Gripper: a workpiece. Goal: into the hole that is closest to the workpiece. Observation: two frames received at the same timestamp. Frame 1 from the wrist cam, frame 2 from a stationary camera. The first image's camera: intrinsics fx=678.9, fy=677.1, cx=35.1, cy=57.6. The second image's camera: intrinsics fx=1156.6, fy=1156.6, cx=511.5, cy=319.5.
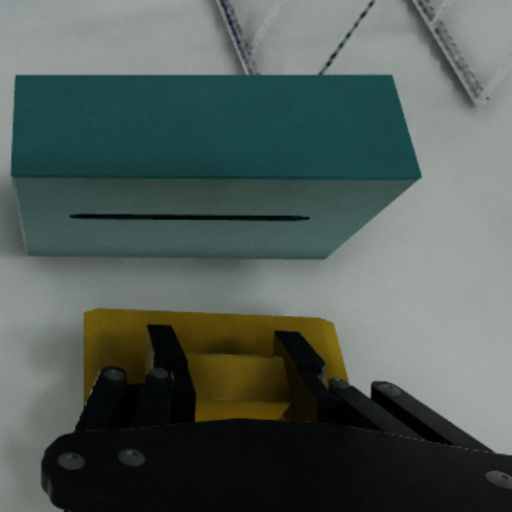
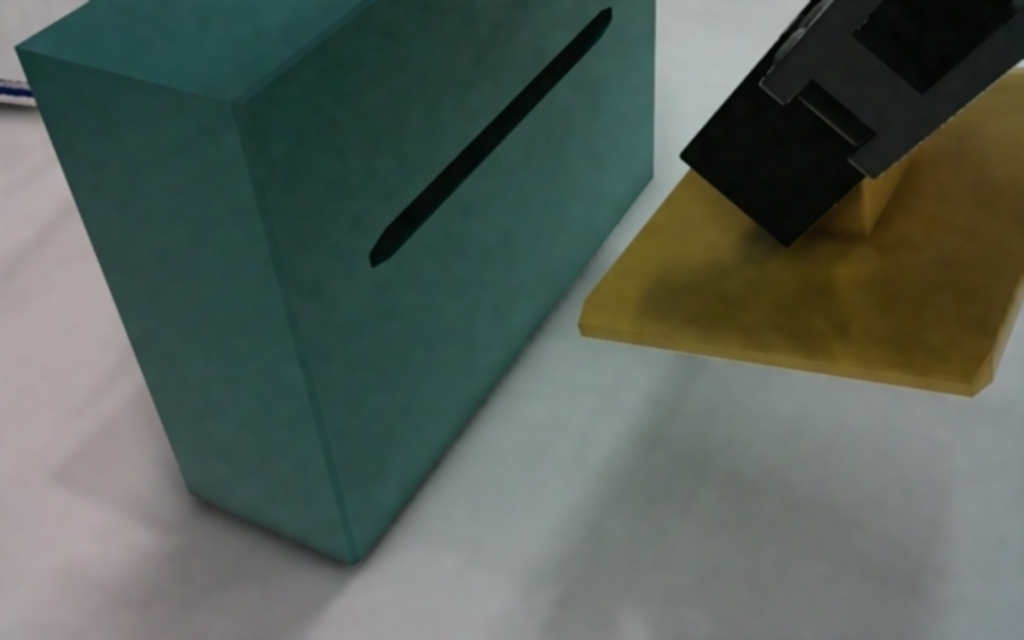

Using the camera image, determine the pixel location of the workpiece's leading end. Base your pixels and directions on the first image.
[207, 315]

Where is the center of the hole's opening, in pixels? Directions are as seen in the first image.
[188, 217]

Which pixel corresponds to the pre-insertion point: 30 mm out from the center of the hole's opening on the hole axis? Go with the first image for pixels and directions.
[198, 321]

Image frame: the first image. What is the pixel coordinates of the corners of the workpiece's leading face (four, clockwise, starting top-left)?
[84, 307], [333, 317], [329, 323], [84, 312]

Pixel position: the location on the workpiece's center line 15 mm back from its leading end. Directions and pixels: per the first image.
[213, 369]

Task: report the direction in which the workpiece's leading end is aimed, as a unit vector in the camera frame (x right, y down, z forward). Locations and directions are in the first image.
[0.05, -0.72, 0.69]

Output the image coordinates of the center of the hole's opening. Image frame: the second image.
[507, 120]

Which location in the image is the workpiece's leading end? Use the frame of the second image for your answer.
[688, 182]

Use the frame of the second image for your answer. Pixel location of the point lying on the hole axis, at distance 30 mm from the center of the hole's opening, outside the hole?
[700, 166]

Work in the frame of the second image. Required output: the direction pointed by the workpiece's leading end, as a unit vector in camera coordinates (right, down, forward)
[-0.83, -0.13, 0.54]

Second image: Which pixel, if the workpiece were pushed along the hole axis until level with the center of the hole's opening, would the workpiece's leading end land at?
[521, 141]

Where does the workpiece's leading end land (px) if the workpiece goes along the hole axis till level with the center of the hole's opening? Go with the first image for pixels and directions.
[197, 223]

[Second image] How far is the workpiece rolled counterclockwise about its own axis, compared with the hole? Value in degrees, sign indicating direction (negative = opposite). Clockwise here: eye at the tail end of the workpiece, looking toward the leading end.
-1

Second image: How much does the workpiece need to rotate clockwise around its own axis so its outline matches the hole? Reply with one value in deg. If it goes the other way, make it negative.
-1

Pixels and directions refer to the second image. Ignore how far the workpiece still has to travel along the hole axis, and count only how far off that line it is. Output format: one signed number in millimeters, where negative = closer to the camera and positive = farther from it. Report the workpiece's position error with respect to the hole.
6.5

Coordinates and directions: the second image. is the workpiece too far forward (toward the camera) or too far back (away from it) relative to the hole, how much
too far back, 6.5 mm

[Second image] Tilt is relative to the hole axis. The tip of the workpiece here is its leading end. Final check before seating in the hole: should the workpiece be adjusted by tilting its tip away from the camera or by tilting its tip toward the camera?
It should be adjusted by tilting its tip 8° toward the camera.

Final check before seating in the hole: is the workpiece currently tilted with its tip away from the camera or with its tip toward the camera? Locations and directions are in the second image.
It is tilted with its tip 8° away from the camera.

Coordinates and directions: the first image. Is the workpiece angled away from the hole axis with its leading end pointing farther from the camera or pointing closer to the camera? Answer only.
Farther
